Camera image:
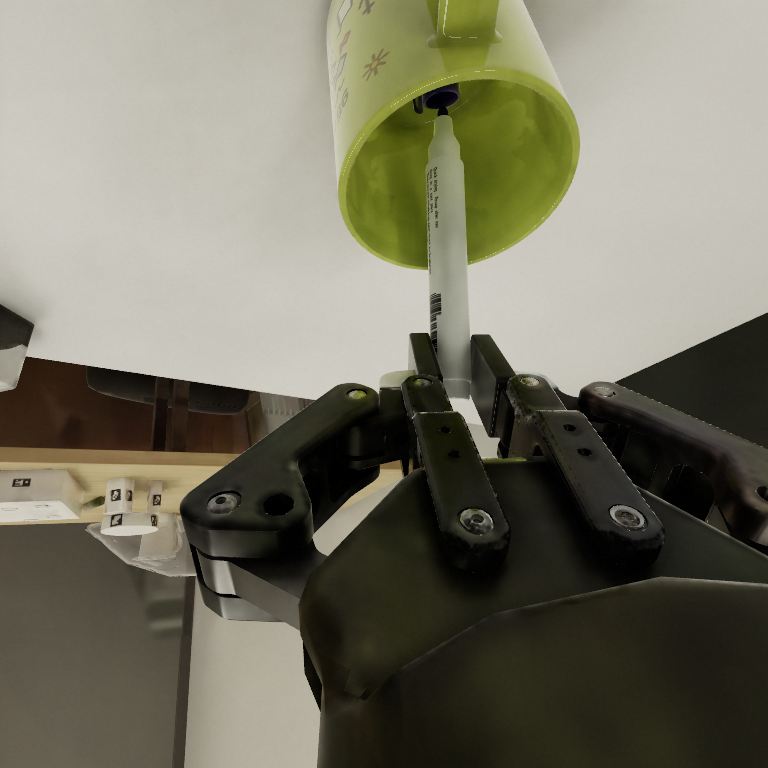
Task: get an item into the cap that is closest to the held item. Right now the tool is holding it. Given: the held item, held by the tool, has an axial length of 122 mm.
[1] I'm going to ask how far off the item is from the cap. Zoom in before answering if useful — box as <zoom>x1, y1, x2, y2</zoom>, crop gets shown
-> <zoom>390, 50, 500, 160</zoom>
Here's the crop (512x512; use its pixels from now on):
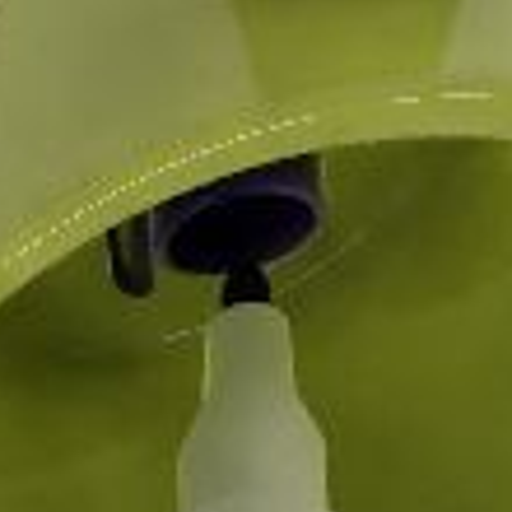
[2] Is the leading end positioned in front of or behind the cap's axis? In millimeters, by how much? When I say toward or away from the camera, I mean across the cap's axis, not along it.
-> 0.2 mm in front
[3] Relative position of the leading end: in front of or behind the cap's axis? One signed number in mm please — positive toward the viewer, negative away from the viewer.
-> 0.2
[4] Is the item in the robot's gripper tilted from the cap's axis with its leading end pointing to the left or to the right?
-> Right
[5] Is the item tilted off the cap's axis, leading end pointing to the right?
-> Yes
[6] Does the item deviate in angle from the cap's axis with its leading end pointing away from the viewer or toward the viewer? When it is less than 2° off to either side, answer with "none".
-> Away
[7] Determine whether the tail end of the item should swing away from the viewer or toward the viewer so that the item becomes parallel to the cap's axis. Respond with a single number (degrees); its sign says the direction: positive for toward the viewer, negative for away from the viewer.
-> -17
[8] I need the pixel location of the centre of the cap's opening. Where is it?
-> (240, 234)
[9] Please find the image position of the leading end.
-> (244, 258)
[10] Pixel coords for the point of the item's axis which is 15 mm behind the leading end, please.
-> (249, 409)
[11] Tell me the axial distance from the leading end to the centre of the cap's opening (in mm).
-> 2.1
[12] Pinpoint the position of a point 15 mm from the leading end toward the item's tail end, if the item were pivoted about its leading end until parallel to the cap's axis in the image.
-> (265, 435)
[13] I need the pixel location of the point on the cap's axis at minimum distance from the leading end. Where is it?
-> (243, 259)
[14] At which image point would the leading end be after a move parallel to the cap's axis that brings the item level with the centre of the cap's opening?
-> (241, 233)
